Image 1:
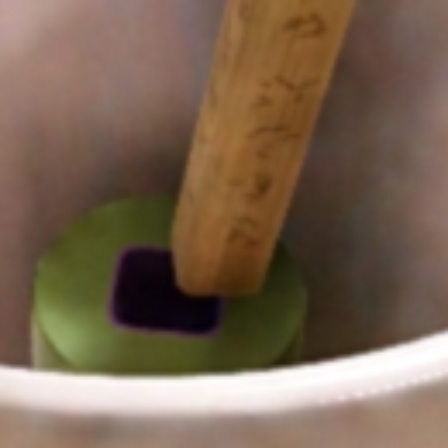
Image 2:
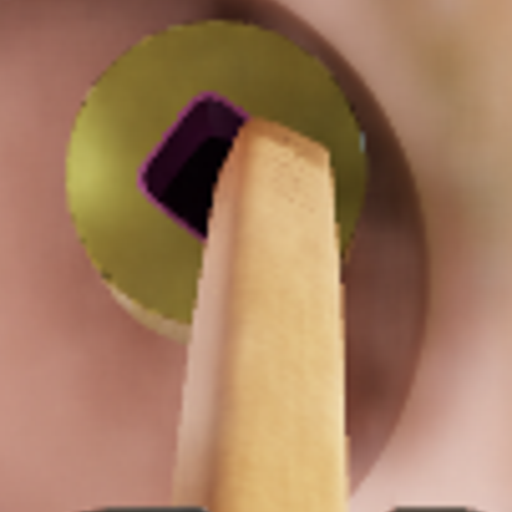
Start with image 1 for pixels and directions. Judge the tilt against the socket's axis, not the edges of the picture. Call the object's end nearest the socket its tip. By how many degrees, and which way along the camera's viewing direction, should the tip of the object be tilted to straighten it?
9° toward the camera
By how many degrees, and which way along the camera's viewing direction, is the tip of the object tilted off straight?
9° away from the camera
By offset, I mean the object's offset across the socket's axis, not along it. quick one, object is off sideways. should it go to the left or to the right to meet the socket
to the left
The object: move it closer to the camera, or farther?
Closer
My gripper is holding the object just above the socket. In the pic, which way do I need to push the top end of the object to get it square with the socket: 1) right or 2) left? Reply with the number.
2
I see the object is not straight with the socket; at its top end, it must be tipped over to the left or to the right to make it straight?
It must be tipped to the left.
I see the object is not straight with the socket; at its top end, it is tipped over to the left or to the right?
It is tipped to the right.
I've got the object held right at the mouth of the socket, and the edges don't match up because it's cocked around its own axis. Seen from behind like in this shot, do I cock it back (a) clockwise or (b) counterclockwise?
a
